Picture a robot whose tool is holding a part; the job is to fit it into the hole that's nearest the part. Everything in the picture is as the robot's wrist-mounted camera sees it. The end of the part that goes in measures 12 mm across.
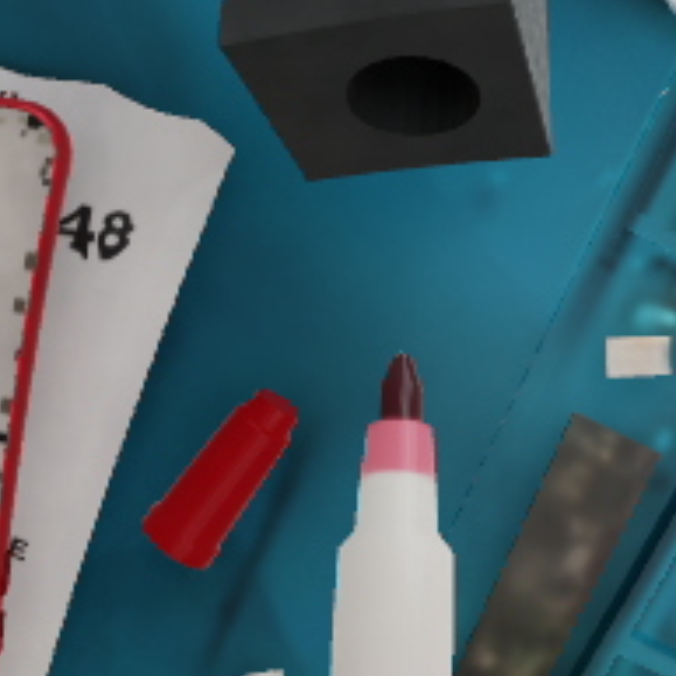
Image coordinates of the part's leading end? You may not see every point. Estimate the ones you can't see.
[401, 352]
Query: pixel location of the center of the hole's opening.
[412, 97]
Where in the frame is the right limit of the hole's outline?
[481, 101]
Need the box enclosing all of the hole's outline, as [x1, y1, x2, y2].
[345, 56, 481, 135]
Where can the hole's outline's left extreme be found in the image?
[344, 95]
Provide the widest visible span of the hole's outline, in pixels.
136
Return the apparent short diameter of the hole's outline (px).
80
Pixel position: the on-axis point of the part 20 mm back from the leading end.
[395, 536]
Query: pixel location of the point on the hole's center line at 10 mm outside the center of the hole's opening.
[410, 163]
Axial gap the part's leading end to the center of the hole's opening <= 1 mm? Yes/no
no
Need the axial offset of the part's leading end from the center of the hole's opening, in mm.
35.0
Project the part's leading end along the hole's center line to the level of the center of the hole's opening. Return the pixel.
[411, 96]
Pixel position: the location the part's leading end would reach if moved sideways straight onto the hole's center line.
[403, 353]
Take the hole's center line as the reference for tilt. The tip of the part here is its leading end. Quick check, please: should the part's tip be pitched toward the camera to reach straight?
No
